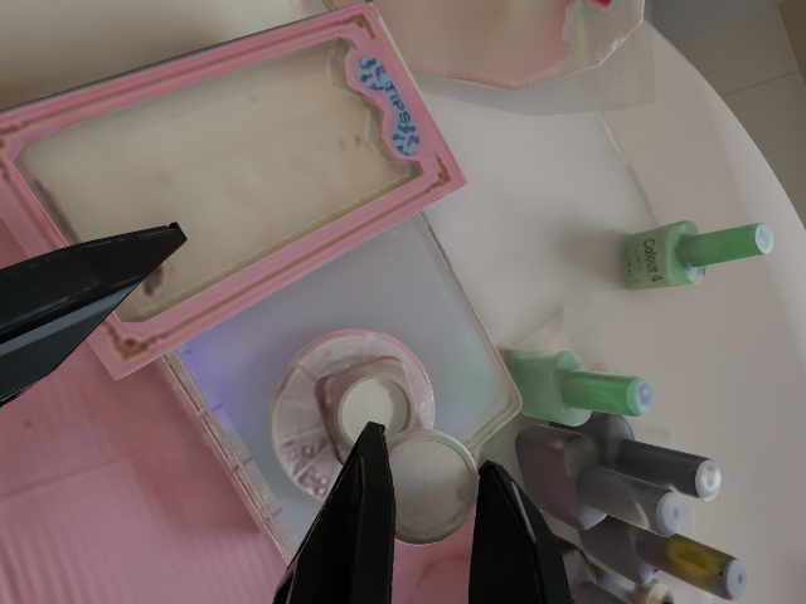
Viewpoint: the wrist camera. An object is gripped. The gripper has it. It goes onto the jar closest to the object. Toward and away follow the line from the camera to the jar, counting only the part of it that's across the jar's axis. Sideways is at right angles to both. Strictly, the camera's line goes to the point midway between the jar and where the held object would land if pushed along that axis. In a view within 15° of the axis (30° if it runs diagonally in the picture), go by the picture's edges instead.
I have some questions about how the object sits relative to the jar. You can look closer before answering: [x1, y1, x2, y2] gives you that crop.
[260, 284, 580, 604]
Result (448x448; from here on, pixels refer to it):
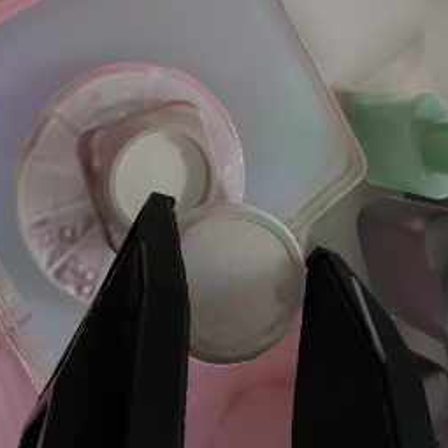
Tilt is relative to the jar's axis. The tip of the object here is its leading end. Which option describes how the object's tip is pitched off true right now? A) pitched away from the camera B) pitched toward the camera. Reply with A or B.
A
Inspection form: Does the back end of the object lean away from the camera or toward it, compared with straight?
The back end leans 7° toward the camera.
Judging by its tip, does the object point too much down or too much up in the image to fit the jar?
up
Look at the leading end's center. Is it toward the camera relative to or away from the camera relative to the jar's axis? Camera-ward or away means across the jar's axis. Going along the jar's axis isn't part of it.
Away
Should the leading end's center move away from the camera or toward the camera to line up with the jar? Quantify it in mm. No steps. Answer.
Toward, 13.3 mm
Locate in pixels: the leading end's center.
(222, 277)
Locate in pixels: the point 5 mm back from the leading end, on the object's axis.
(230, 284)
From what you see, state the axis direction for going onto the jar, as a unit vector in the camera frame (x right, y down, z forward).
[-0.40, 0.08, 0.91]
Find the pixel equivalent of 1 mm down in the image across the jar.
4.6
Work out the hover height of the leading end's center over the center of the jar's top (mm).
17.6 mm
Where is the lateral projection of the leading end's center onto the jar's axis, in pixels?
(196, 192)
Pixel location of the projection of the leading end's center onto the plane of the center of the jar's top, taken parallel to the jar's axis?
(188, 255)
